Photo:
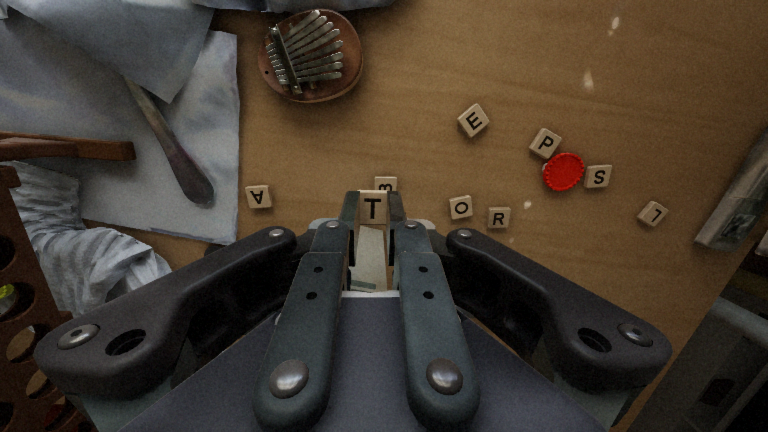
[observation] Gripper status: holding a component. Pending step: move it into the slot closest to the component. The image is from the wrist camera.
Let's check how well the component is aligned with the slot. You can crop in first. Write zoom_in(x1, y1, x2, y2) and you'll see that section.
zoom_in(260, 140, 430, 310)
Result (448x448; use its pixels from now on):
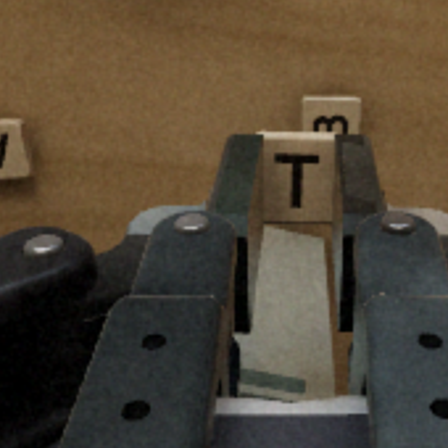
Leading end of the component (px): [297, 222]
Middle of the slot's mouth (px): [259, 378]
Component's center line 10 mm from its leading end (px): [298, 176]
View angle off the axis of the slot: 55.6 degrees
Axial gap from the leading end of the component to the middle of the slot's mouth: 35 mm
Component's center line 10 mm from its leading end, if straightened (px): [308, 178]
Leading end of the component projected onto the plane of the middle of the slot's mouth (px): [263, 363]
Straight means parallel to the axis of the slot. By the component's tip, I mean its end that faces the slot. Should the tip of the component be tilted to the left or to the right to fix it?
The tip should be tilted to the left.
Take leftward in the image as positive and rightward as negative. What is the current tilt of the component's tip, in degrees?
-12.0°
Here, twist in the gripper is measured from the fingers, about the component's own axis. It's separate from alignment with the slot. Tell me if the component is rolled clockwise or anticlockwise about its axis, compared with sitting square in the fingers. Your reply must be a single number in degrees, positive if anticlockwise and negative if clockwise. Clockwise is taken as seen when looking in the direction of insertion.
-0.1
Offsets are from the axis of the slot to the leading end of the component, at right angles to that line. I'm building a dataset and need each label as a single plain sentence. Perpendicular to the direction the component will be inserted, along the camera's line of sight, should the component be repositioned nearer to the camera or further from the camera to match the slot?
It should be repositioned nearer to the camera.
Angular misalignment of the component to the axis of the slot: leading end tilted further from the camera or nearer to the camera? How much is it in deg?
Nearer, 3.2 degrees
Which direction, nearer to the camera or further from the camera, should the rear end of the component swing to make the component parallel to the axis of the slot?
Nearer
